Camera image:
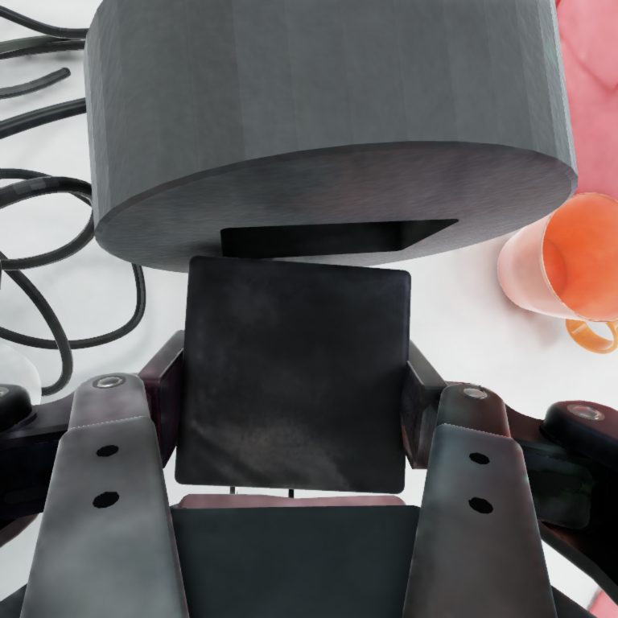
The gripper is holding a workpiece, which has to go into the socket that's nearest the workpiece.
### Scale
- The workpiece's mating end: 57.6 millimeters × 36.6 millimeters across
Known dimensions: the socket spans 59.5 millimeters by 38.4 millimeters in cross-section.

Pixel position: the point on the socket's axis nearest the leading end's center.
(332,265)

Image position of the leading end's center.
(300,271)

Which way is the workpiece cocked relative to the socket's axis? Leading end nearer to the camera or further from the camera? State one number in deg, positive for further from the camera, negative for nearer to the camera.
1

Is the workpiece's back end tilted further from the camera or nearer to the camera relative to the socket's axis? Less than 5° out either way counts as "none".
none

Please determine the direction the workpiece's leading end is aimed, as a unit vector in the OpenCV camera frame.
[0.07, -1.00, 0.07]

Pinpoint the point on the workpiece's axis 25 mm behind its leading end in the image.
(294,356)

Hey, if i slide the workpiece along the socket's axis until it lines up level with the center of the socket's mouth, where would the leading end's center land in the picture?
(298,249)

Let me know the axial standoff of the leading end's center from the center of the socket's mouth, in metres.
0.0065

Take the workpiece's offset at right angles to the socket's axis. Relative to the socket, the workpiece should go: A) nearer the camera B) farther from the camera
A

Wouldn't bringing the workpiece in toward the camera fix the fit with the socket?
Yes

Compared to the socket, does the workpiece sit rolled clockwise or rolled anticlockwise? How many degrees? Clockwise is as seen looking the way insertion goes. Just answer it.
8° anticlockwise

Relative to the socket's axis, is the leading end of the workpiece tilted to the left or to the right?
right

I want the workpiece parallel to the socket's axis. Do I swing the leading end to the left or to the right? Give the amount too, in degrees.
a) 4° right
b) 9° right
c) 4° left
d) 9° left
d

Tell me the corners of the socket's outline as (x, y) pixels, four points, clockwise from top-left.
(220,228), (465,218), (400,251), (222,260)

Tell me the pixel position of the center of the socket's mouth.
(330,242)

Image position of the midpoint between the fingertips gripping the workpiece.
(295,361)
